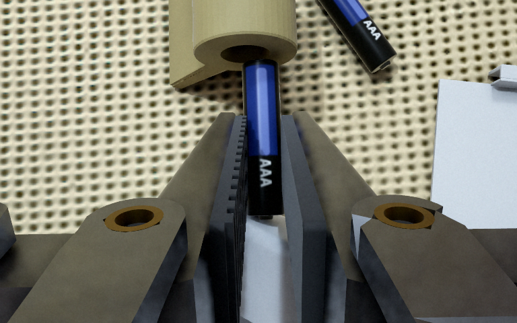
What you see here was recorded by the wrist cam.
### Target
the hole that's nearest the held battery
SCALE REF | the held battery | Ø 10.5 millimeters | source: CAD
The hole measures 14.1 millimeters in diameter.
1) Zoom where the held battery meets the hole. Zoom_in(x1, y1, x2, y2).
zoom_in(110, 0, 310, 200)
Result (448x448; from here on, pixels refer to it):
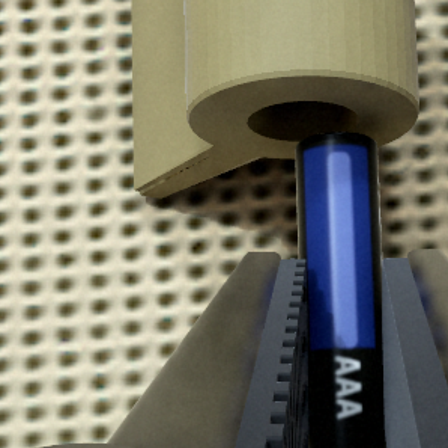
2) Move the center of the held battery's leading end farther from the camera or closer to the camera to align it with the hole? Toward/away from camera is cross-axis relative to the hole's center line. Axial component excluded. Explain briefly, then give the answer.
Leading end at (336, 142), hole at (303, 122)
Gap along the axis ≈ 2.1 mm
Pushed straight in, it lands at (335, 126)
Its miss has a component of 5.3 px farther from the camera
Scale that way ≈ 2.8 px/mm
Offset = 5.3 / 2.8 = 1.9 mm
So: closer
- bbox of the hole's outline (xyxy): [247, 100, 359, 141]
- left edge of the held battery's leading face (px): (294, 144)
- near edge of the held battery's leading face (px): (336, 127)
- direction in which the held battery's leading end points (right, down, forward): [-0.04, -0.99, 0.12]
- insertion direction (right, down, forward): [-0.03, -0.99, 0.10]
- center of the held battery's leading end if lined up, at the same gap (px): (304, 138)
